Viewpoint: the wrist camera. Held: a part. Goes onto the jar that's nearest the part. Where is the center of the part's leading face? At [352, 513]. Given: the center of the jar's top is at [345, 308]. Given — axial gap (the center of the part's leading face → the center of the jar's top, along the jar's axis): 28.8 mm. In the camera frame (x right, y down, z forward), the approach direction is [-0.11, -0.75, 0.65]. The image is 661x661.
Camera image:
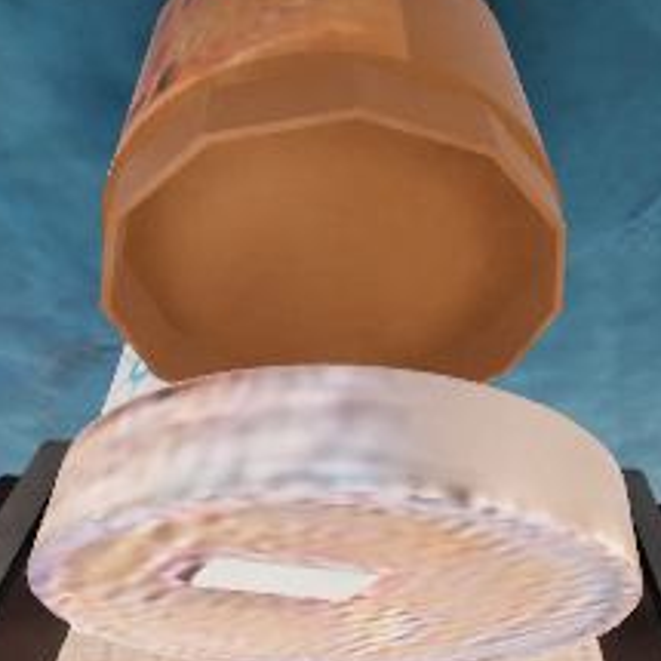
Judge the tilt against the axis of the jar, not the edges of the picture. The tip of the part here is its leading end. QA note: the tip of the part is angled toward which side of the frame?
Right
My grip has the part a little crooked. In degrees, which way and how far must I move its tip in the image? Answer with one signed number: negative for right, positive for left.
6°
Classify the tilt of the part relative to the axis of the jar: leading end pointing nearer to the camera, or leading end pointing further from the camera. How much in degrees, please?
nearer, 1°
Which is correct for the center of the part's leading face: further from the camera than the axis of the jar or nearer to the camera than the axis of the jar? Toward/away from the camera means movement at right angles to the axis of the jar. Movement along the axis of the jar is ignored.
further
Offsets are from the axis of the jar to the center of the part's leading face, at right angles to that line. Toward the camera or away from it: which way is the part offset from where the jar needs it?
Away
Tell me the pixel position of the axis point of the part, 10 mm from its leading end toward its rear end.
[348, 579]
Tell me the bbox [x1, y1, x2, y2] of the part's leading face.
[66, 360, 624, 594]
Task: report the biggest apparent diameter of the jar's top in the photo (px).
466 px
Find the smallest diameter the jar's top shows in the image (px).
315 px
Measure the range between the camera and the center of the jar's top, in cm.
11.1 cm
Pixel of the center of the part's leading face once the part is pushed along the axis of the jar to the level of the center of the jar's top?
[346, 365]
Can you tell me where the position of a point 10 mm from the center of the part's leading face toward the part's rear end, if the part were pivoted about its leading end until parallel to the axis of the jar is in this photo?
[355, 578]
